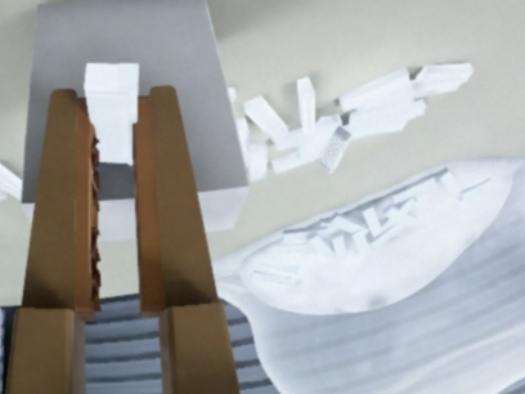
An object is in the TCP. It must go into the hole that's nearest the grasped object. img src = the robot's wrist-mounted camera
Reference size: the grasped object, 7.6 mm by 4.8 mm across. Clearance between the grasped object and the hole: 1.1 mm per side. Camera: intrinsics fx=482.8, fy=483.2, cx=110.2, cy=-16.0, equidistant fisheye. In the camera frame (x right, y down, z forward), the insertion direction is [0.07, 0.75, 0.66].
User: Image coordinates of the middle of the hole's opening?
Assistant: [108, 158]
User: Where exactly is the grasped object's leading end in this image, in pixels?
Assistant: [116, 153]
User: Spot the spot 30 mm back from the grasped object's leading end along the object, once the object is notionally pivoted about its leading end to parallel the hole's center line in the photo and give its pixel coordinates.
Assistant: [104, 57]
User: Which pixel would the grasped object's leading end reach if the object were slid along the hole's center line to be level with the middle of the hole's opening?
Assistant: [118, 170]
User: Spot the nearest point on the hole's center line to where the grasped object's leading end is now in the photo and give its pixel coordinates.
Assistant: [105, 140]
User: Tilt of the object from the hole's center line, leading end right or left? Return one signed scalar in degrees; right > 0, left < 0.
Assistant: -1
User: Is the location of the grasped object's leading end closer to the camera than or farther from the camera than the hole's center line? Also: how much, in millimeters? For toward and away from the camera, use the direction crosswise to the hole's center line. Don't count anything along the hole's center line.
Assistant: Closer, 3 mm
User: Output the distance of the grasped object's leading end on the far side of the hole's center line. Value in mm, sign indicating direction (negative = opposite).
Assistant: -3
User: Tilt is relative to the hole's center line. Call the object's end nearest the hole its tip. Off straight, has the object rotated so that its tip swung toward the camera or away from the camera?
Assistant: Away from the camera
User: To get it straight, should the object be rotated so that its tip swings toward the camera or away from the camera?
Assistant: Toward the camera
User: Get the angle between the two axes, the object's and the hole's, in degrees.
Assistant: 8°
